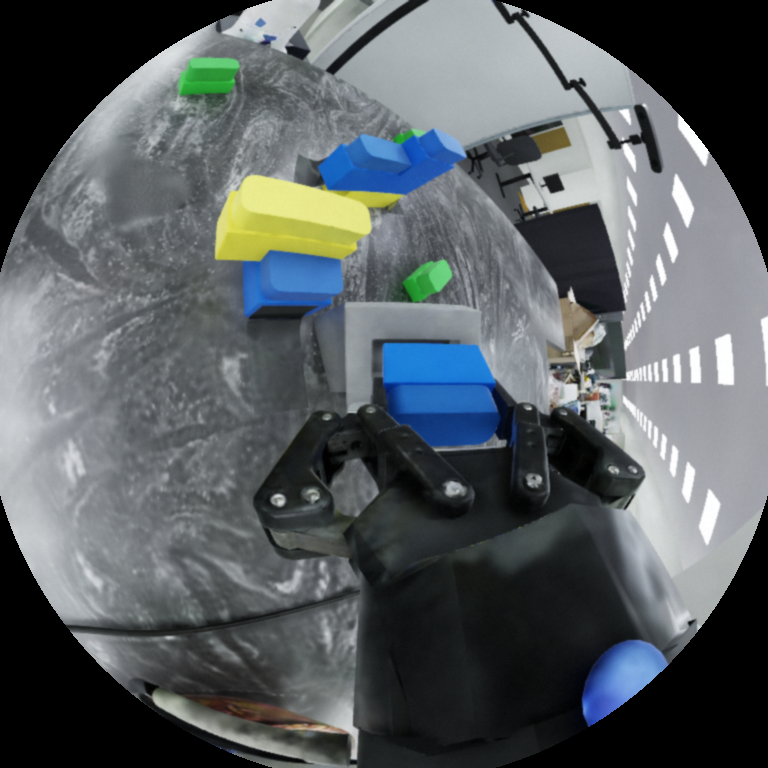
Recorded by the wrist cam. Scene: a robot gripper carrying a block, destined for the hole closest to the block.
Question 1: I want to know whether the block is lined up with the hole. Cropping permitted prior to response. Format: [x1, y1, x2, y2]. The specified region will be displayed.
[330, 290, 510, 470]
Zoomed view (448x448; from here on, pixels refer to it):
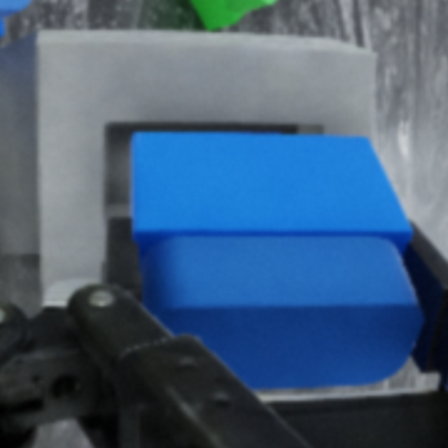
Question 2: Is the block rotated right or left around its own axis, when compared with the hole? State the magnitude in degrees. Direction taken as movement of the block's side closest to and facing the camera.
left, 2°
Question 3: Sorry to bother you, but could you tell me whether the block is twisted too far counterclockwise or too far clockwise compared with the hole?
Counterclockwise
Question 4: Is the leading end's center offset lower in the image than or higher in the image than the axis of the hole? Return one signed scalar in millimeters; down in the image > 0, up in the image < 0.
-2.9
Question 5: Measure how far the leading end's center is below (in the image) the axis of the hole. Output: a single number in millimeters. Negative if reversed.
-2.9
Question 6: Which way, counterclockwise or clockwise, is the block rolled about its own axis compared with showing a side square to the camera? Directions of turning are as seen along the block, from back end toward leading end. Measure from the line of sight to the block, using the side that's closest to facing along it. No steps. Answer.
clockwise
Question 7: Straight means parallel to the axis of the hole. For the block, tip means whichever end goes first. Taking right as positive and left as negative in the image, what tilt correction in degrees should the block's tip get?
-5°
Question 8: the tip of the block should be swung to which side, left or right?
left
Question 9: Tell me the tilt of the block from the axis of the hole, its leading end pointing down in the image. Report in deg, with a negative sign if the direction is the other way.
-18
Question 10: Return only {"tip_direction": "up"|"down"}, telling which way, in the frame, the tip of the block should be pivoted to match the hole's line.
{"tip_direction": "down"}
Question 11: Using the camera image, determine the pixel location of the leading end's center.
(248, 181)
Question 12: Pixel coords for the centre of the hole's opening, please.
(215, 177)
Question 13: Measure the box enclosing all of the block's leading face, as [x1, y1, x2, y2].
[130, 131, 370, 226]
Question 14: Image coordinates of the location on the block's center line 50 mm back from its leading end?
(279, 320)
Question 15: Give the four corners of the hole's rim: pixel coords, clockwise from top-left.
(104, 122), (325, 124), (313, 227), (103, 231)
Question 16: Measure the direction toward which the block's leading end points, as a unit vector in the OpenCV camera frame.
[-0.01, -0.66, 0.75]
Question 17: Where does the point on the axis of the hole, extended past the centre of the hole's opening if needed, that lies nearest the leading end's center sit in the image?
(225, 192)
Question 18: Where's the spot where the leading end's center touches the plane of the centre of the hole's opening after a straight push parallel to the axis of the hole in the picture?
(236, 167)
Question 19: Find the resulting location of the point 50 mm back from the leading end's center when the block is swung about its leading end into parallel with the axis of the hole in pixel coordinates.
(310, 258)
